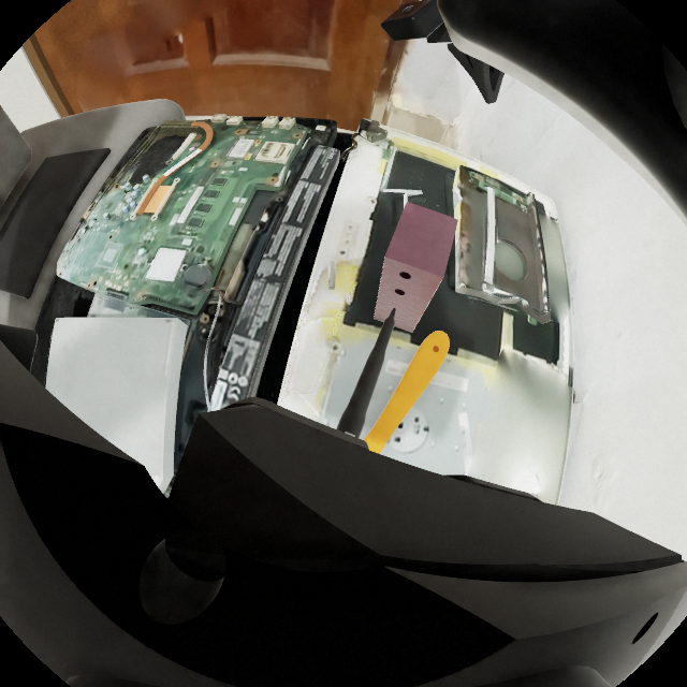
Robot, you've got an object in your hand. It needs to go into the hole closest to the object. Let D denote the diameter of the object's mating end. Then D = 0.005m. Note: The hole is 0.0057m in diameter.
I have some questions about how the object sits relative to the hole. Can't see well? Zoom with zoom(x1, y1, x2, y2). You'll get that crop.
zoom(320, 240, 490, 410)
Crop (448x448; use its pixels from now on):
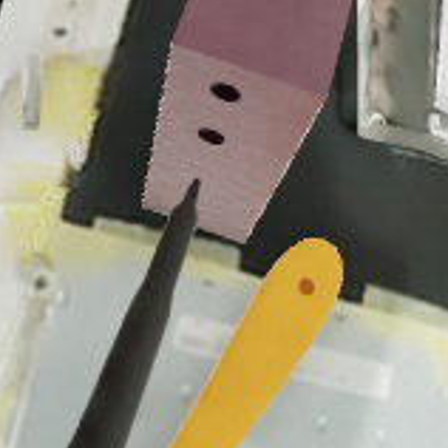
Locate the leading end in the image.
(197, 180)
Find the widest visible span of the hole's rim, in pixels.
32
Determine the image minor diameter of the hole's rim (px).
17
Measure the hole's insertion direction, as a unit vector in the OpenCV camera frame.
[0.37, -0.89, 0.26]
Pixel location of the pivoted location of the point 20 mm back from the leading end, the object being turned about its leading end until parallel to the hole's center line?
(157, 290)
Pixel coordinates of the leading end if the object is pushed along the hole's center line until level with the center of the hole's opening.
(231, 82)
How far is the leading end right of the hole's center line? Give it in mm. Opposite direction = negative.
0
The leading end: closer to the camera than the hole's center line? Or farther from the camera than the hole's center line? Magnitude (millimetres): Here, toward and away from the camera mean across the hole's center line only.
4 mm closer
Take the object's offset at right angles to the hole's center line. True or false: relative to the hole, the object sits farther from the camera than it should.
False
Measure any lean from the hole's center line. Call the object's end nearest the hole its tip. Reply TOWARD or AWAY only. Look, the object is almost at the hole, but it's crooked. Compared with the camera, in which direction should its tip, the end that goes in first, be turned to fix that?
TOWARD
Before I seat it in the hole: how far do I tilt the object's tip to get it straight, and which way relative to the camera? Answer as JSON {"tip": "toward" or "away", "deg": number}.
{"tip": "toward", "deg": 4.3}
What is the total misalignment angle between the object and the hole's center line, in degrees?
4.3
